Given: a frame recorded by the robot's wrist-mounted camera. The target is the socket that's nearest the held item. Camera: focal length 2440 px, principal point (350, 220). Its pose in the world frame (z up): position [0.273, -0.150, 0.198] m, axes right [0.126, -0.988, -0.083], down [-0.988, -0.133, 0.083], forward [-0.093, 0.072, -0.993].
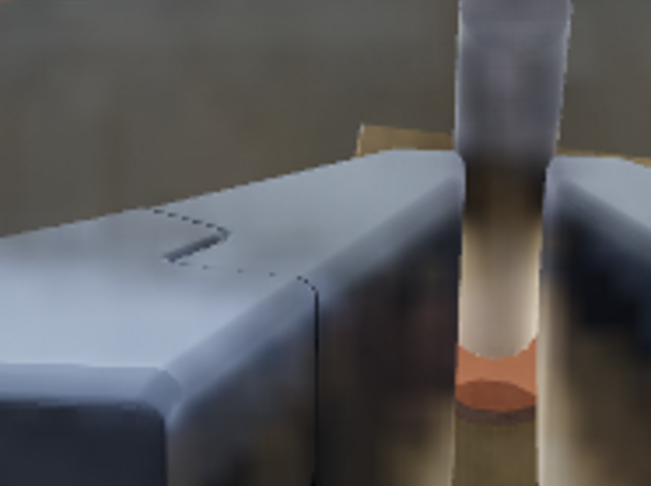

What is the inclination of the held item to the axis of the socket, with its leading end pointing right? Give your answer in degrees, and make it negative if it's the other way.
0.7

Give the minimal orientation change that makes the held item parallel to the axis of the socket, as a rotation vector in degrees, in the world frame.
[1, -3, 0]

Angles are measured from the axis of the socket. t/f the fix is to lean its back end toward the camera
true

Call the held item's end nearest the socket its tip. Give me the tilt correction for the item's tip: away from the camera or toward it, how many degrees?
Away from the camera, 3.5°

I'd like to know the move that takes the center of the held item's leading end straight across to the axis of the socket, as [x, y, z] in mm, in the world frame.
[0.5, -0.4, -0.3]

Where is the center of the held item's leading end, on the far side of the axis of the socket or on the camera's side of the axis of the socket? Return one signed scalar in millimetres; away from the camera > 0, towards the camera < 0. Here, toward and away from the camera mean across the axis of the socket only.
-0.6

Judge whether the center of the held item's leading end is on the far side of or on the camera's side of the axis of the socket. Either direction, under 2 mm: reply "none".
none

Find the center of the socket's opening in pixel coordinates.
(498, 329)

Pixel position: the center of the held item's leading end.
(493, 323)

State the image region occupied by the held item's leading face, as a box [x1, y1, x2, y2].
[448, 283, 538, 362]

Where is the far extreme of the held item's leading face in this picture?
(497, 283)

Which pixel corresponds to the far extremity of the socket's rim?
(506, 250)

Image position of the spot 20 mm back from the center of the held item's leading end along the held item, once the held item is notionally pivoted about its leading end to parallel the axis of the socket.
(508, 162)

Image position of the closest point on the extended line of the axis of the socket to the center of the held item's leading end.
(500, 314)

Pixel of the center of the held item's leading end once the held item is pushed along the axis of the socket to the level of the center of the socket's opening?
(492, 337)
